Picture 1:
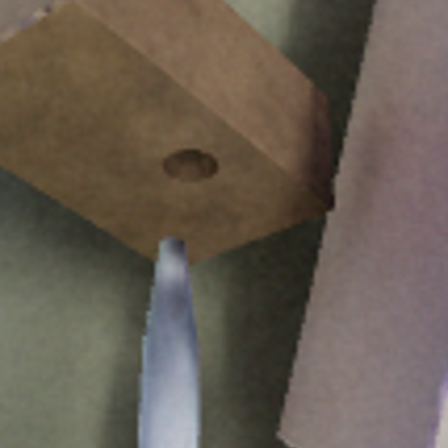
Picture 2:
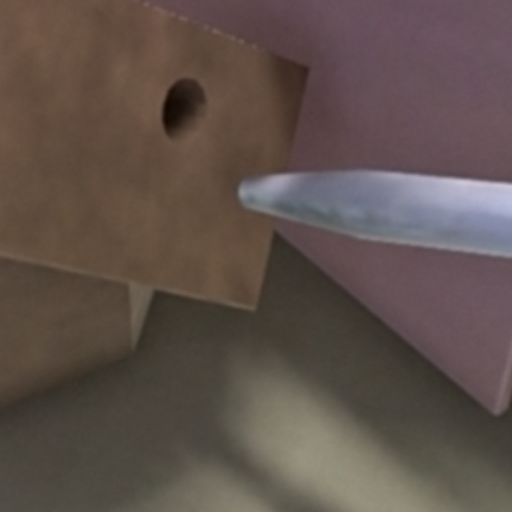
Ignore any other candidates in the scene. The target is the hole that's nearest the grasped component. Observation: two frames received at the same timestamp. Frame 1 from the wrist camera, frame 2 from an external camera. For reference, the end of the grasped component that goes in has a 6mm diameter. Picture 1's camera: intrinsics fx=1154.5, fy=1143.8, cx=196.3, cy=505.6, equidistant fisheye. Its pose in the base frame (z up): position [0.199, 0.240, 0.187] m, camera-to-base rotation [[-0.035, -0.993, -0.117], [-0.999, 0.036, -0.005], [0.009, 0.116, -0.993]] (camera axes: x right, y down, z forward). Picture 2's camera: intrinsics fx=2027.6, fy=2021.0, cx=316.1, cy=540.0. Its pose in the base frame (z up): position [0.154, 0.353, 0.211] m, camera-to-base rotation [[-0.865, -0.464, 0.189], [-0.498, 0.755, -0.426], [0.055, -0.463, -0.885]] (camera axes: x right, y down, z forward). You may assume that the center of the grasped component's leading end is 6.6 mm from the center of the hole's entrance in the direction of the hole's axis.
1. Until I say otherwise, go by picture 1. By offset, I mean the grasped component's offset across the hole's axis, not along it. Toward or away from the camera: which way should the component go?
Toward the camera

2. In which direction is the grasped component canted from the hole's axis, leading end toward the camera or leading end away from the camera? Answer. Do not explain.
Away

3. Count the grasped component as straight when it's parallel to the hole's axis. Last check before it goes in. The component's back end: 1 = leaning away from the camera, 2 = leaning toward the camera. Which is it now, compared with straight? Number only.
2
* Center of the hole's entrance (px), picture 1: (190, 166)
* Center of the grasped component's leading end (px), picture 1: (172, 245)
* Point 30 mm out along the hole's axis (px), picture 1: (187, 386)
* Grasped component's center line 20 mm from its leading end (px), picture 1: (171, 381)
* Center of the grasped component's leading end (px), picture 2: (249, 192)
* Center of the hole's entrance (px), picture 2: (184, 111)
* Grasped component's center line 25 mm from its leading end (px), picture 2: (442, 209)
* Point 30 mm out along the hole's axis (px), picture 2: (422, 150)
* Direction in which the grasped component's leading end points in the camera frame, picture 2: [-0.75, -0.17, 0.64]
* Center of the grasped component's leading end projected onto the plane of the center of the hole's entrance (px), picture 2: (200, 183)
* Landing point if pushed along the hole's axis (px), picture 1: (173, 202)

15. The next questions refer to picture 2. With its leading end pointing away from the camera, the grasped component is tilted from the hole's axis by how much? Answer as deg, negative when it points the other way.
4

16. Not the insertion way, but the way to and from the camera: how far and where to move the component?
4.3 mm closer to the camera

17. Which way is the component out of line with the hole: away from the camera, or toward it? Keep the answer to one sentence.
It is out of line away from the camera.

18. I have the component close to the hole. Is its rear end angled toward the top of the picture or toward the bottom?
Top

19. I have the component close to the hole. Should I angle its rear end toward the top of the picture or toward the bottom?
Bottom
